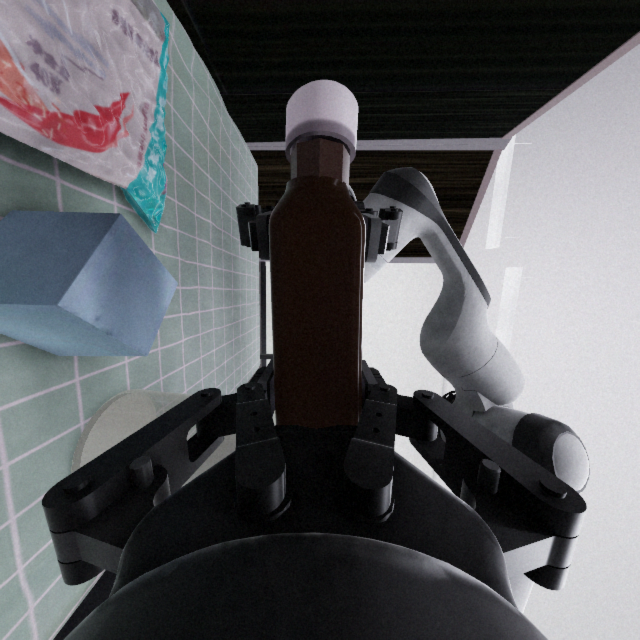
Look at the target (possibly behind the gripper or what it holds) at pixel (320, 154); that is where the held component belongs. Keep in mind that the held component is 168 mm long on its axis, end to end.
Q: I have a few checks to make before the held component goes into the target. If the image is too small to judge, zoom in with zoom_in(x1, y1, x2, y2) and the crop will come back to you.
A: zoom_in(160, 100, 440, 380)
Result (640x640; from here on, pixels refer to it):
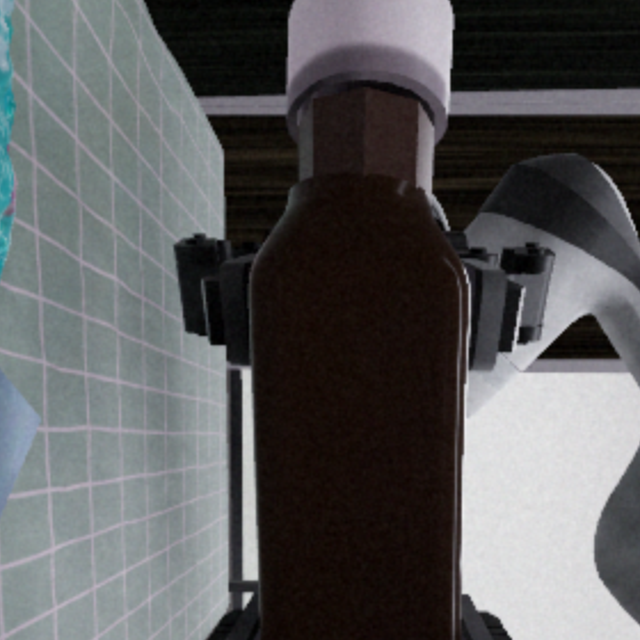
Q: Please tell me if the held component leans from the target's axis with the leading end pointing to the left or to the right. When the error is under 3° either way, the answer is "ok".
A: ok
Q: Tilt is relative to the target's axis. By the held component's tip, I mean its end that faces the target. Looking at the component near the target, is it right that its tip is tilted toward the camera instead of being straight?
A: Yes
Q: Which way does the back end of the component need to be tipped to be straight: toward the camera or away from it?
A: The back end needs to be tipped toward the camera.
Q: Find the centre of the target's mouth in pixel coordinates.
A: (366, 125)
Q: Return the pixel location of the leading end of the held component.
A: (366, 126)
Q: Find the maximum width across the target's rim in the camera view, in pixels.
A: 139 px
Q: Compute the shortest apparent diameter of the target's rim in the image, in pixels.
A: 79 px
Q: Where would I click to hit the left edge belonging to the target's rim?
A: (296, 123)
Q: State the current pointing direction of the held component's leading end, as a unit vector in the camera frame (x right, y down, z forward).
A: [0.01, -0.98, -0.19]
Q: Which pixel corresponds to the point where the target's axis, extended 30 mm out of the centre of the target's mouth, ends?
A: (363, 262)
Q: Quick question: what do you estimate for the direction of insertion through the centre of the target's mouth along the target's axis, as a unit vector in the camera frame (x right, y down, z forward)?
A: [0.02, -0.99, -0.15]
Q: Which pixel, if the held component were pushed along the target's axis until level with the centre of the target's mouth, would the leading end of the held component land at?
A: (366, 116)
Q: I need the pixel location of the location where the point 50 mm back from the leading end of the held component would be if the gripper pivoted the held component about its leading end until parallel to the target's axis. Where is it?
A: (361, 355)
